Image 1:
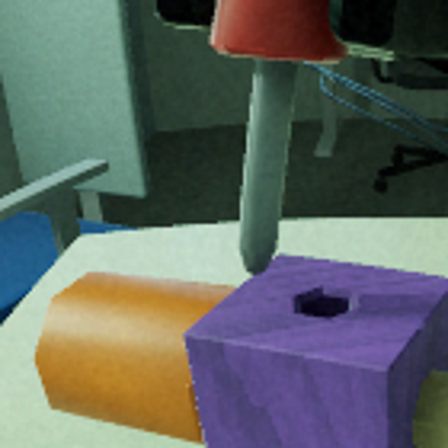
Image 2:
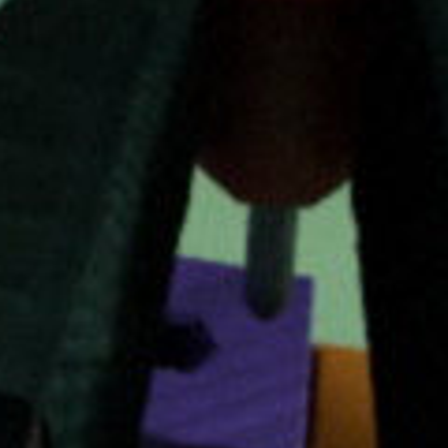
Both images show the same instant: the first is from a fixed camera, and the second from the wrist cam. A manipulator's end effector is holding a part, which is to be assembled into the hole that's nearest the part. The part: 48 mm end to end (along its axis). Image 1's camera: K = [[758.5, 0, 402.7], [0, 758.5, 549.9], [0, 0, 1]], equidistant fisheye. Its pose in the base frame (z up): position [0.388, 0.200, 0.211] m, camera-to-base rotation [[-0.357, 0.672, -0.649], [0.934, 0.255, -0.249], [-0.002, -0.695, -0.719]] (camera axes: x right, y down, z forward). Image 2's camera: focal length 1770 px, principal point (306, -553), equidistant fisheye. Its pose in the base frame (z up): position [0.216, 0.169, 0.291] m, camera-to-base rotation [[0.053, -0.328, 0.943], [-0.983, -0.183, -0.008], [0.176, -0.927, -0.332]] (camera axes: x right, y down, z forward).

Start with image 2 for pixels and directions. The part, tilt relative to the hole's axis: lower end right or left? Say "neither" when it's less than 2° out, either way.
right

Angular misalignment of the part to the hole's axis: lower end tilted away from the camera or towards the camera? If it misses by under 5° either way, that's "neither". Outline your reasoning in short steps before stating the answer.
Lower end at (266, 313)
30 mm back along its center line: (281, 97)
If it were straight, that would be at (330, 55)
The difference has a component of 44.4 px towards the camera
At about 8.33 px/mm, that's 44.4 / 8.33 = 5.3 mm
Its rear end leans asin(5.3 / 30) = 10° that way, so its lower end points away from the camera
=> away

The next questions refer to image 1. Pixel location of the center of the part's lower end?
(255, 272)

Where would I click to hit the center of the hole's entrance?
(325, 301)

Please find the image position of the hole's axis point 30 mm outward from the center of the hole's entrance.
(310, 31)

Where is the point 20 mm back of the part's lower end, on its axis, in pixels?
(273, 94)

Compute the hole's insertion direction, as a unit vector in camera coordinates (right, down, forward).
[0.00, 0.69, 0.72]

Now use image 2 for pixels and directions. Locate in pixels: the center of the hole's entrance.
(171, 341)

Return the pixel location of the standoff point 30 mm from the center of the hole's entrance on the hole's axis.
(223, 89)

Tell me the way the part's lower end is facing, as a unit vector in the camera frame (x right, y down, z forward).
[-0.05, 0.87, 0.49]

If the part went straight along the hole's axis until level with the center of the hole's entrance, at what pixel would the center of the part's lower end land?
(259, 339)

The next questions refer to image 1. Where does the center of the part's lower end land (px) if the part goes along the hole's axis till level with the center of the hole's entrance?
(258, 300)

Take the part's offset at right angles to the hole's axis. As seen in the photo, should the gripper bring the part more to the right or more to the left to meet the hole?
It should bring it more to the right.

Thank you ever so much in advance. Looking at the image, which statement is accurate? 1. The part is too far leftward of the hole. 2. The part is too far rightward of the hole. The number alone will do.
1
